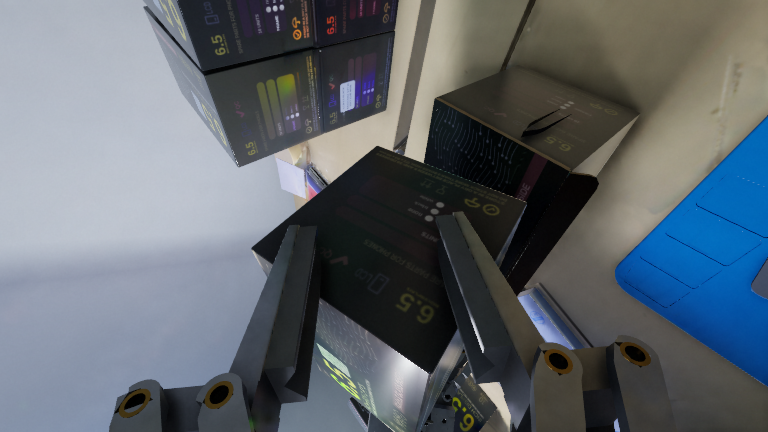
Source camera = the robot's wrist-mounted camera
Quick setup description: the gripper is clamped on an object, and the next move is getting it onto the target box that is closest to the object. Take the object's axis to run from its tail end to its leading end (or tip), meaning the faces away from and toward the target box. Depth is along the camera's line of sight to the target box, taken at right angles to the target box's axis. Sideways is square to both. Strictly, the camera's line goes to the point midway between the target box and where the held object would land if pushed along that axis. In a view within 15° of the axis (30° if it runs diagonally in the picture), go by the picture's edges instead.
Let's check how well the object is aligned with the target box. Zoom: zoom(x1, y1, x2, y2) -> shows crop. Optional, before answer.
zoom(260, 0, 670, 410)
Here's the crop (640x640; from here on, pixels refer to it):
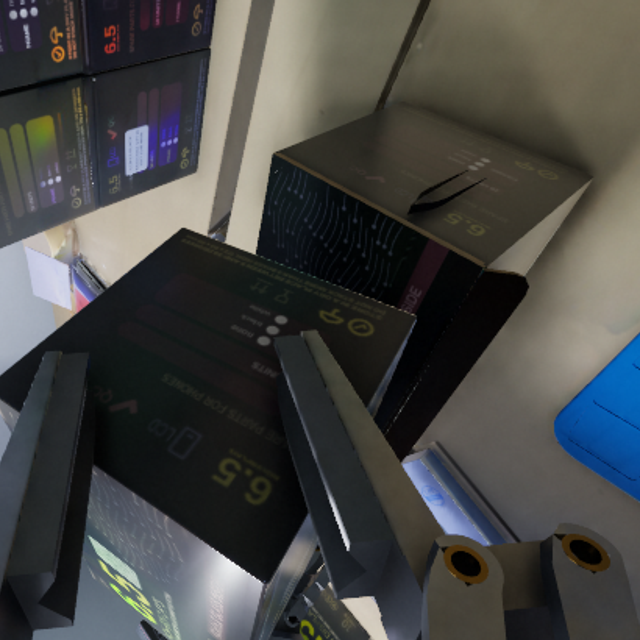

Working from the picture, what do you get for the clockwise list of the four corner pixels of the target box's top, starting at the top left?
(272, 151), (488, 269), (342, 500), (231, 395)

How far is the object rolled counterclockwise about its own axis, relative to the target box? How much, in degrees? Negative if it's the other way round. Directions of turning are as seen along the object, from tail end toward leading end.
4

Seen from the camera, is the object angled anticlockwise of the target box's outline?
Yes

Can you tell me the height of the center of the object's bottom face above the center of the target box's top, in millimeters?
29.0 mm

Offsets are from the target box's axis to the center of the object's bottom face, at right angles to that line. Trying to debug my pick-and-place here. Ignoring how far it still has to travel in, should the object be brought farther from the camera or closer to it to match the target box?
Closer

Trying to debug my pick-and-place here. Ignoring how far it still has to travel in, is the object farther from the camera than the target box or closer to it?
Farther

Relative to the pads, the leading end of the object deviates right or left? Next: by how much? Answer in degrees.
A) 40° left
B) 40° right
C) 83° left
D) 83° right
B

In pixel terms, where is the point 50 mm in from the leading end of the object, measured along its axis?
(212, 482)

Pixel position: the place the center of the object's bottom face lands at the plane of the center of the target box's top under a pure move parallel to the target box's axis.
(306, 376)

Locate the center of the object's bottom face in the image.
(268, 404)

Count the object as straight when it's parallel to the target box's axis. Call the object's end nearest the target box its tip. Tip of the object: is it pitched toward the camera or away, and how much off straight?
Away, 4°

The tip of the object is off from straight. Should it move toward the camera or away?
toward

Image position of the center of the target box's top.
(313, 354)

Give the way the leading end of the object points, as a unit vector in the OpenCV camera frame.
[0.57, -0.61, 0.55]

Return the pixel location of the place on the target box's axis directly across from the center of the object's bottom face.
(272, 383)

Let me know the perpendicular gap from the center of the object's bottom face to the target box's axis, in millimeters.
16.6 mm
